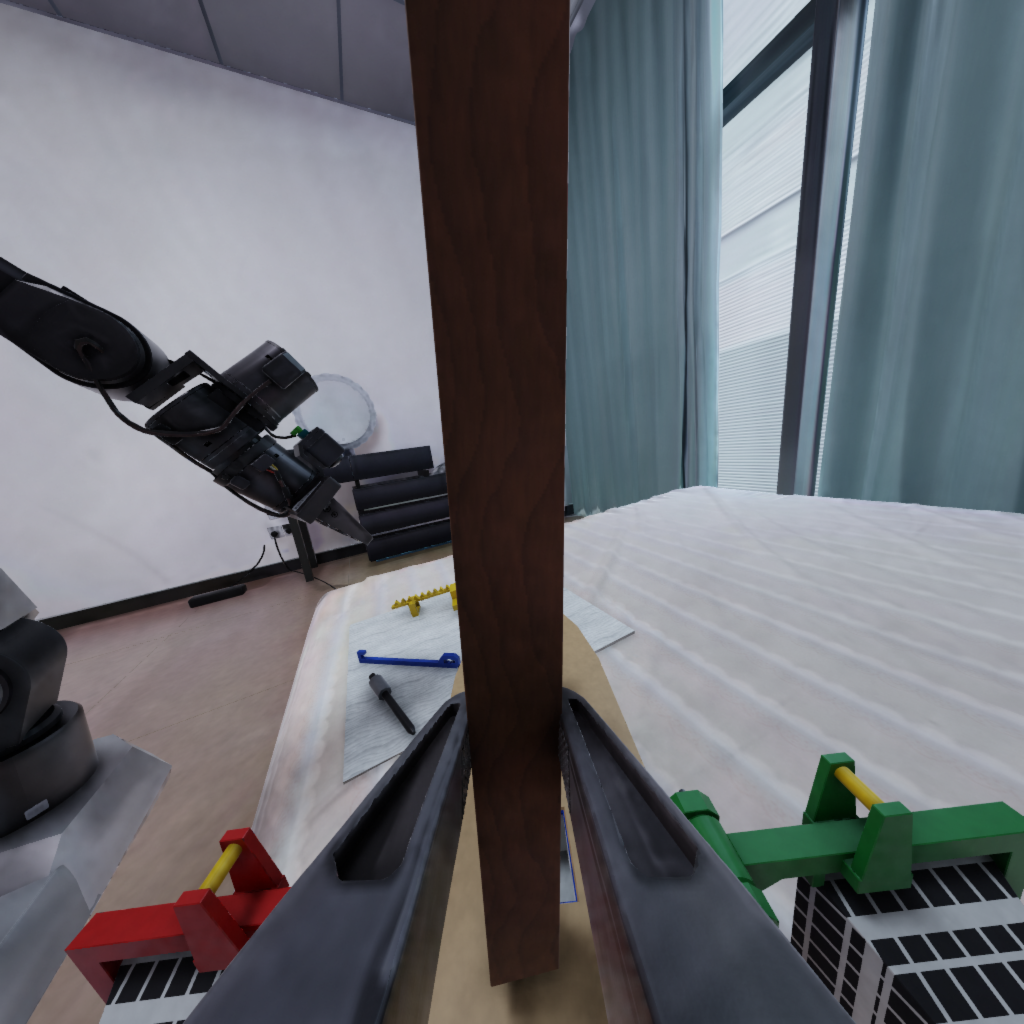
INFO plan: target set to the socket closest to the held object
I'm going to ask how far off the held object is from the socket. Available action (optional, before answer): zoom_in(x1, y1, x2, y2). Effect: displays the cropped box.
zoom_in(320, 684, 660, 1024)
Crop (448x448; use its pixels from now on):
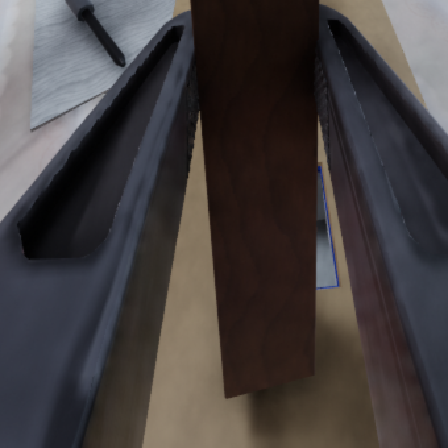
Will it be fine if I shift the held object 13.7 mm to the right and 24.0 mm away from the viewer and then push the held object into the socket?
Not yet. Swing the held object's tail end 5 deg to the left and 2 deg away from the viewer, pivoting on its leading end. Turn it 7 deg clockwise, as seen from its tail end. Then make that move, and push it straight in.
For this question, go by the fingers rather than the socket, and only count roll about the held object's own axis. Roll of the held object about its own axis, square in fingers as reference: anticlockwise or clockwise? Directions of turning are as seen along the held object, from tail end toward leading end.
Anticlockwise
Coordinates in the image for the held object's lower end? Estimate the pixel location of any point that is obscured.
(263, 320)
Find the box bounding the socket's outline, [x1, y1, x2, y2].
[256, 162, 340, 295]
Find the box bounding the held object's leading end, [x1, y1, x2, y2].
[220, 254, 314, 402]
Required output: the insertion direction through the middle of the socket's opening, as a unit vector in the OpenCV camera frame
[0.13, 0.96, 0.23]
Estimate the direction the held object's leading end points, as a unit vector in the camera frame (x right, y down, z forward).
[0.03, 0.97, 0.26]
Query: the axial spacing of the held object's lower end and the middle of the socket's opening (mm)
11.9 mm
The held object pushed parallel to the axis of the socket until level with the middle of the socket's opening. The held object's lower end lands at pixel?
(268, 349)
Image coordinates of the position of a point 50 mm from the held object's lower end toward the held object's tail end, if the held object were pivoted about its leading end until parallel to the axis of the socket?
(236, 182)
